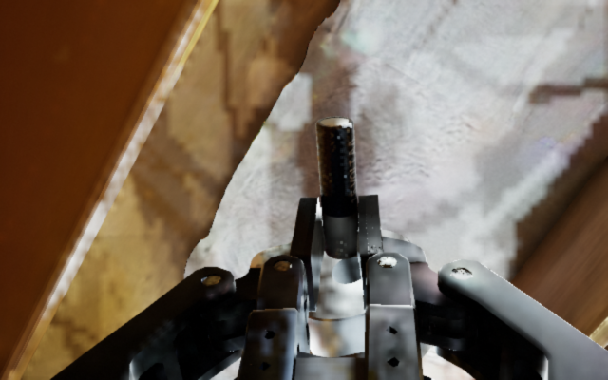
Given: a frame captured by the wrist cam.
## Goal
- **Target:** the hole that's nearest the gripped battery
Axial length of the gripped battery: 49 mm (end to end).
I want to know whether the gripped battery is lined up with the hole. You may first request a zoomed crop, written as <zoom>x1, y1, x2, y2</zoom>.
<zoom>200, 90, 430, 320</zoom>
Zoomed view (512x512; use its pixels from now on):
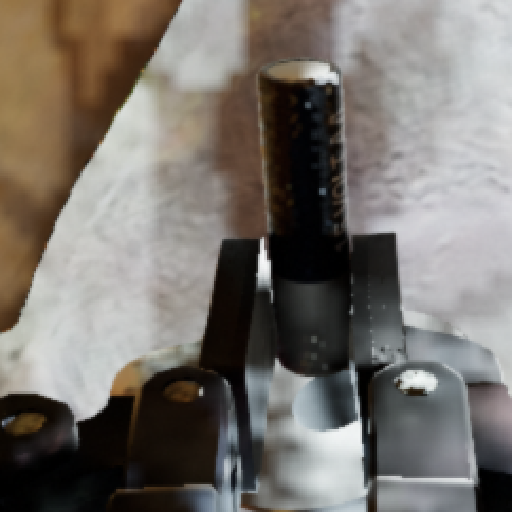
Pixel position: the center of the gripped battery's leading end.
(315, 363)
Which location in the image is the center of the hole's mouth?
(332, 399)
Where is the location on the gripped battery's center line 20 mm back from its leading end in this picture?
(309, 251)
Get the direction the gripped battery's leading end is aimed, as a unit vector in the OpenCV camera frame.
[0.08, 0.92, 0.39]
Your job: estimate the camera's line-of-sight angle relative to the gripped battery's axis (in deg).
60
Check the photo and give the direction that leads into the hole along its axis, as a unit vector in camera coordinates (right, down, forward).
[0.33, 0.83, 0.44]
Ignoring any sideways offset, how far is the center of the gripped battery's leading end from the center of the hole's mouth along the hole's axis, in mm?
8 mm
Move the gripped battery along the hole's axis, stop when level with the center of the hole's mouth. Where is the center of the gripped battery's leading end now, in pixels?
(330, 400)
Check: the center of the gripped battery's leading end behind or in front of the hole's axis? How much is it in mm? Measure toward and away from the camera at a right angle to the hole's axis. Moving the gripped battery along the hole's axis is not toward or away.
0 mm
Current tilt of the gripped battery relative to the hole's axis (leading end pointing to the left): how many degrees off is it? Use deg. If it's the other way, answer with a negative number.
+15
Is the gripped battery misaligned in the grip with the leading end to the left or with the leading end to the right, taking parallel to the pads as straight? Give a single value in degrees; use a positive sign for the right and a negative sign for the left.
0
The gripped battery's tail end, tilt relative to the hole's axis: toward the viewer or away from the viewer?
away
